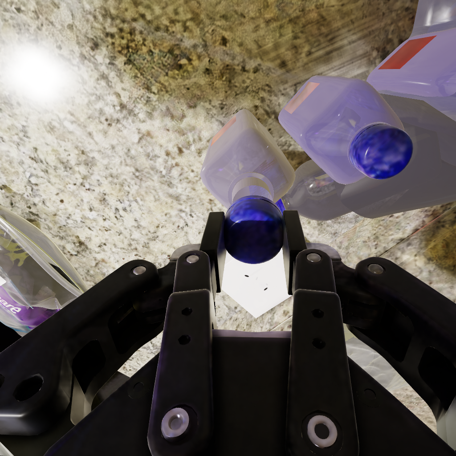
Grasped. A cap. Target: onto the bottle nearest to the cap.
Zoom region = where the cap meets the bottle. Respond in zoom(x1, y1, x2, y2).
zoom(180, 160, 290, 270)
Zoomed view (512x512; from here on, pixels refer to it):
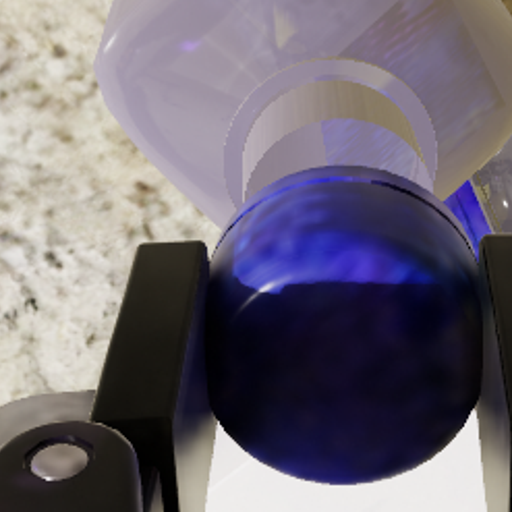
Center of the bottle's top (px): [338, 208]
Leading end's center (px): [342, 288]
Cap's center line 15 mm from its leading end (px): [340, 358]
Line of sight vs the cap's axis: 29.1°
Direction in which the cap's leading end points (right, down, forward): [0.09, -0.50, 0.86]
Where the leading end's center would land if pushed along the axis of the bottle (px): [323, 175]

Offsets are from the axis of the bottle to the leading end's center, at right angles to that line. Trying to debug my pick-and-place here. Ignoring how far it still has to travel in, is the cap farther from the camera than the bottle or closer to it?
Closer

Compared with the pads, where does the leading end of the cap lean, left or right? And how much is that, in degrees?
Right, 0.6°
